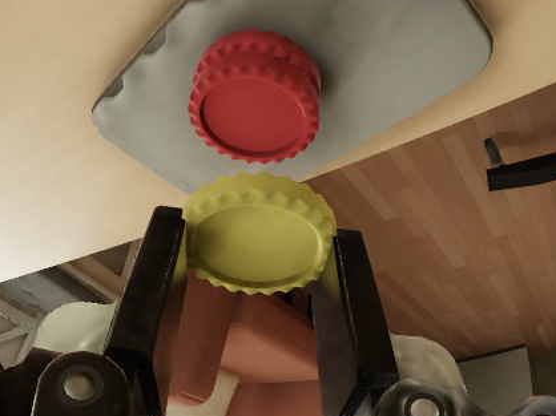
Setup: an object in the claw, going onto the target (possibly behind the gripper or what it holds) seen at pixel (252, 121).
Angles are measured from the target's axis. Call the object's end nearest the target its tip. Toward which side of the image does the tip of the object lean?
Left
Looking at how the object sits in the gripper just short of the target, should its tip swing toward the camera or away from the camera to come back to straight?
Its tip should swing 9° toward the camera.
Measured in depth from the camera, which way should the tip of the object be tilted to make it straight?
Toward the camera
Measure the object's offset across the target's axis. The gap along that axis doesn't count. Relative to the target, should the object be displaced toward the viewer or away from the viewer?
Toward the viewer
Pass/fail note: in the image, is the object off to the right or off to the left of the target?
Off to the right
